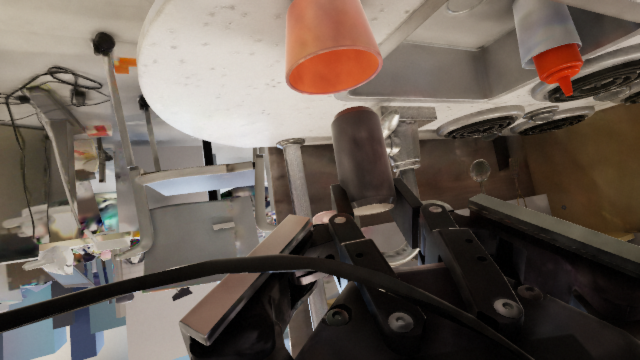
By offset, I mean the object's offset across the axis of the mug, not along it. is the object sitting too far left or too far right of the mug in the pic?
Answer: too far right

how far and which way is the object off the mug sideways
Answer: 6.8 mm right

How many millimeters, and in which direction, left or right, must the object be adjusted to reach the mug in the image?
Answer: 6.8 mm, left

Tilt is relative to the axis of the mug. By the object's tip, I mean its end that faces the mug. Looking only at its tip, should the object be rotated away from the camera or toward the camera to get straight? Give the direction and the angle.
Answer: Toward the camera, 11°

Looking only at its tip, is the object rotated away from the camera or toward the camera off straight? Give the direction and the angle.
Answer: Away from the camera, 11°
